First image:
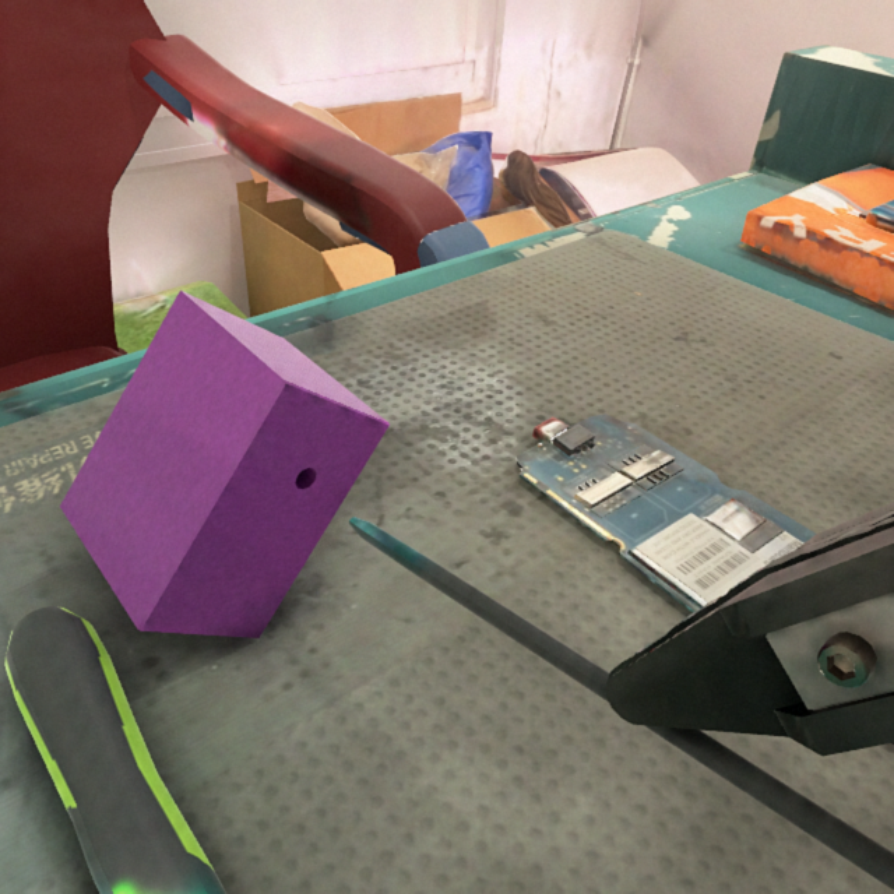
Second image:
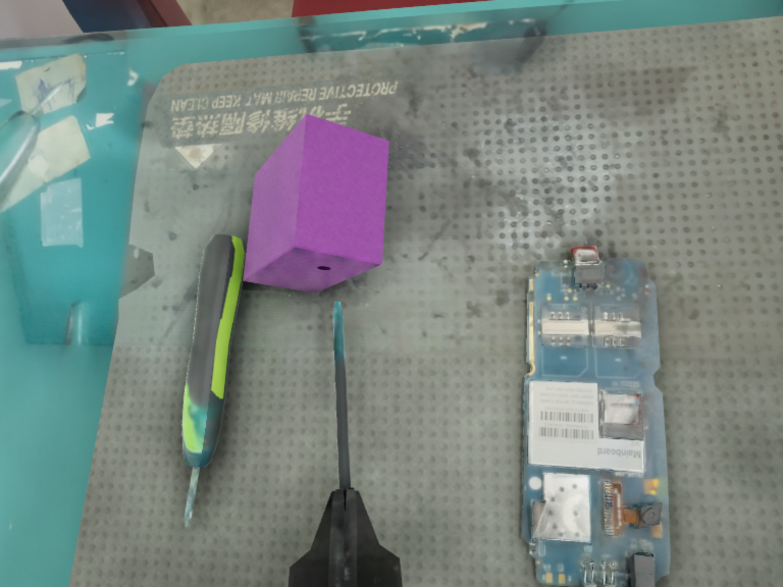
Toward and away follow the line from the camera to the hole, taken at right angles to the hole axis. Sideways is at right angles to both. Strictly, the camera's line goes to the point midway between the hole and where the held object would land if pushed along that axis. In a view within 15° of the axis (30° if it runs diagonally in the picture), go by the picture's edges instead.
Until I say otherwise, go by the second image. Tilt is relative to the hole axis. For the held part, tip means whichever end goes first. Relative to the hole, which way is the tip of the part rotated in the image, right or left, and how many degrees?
Left, 6 degrees
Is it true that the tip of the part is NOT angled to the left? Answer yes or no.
no
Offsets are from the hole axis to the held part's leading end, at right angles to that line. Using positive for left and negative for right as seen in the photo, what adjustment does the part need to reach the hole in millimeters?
+5.5 mm
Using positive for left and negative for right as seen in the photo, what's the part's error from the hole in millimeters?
-5.5 mm
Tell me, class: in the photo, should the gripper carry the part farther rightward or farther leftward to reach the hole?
It should carry it farther leftward.
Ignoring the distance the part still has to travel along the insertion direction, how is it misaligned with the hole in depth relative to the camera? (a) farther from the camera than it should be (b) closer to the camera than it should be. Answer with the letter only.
a
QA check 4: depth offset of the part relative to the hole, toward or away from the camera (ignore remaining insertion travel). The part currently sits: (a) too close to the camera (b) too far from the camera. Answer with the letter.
b
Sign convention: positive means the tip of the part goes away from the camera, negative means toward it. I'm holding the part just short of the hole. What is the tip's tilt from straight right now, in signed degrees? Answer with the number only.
6
